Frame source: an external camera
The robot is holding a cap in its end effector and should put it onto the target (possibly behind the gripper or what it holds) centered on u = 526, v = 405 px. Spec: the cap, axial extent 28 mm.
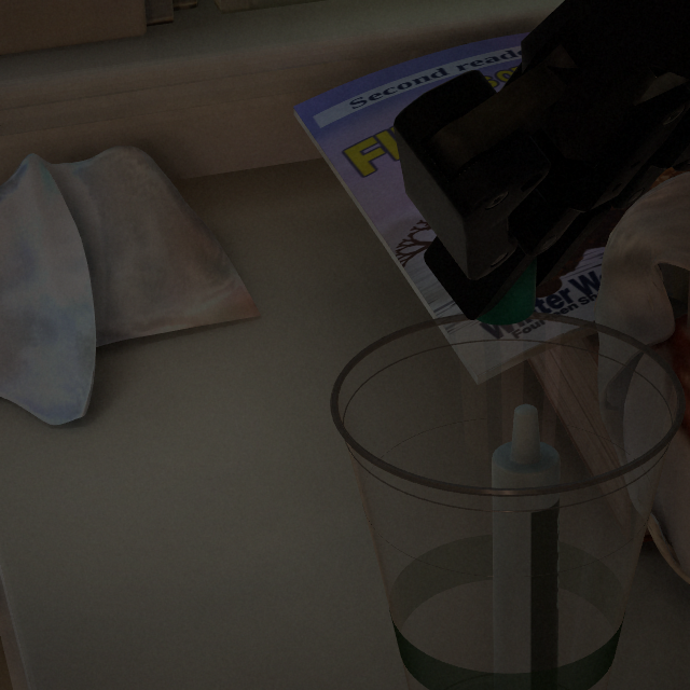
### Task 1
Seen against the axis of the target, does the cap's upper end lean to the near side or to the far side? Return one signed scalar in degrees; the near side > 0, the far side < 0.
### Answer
-1
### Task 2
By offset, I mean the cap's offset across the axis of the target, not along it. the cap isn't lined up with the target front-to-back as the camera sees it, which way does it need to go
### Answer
forward, toward the camera
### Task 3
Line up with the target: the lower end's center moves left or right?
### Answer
right
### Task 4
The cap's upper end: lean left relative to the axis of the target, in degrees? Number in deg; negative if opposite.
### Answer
1
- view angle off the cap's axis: 63°
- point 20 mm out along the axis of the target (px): [526, 339]
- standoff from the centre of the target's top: 26 mm
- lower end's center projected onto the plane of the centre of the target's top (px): [502, 395]
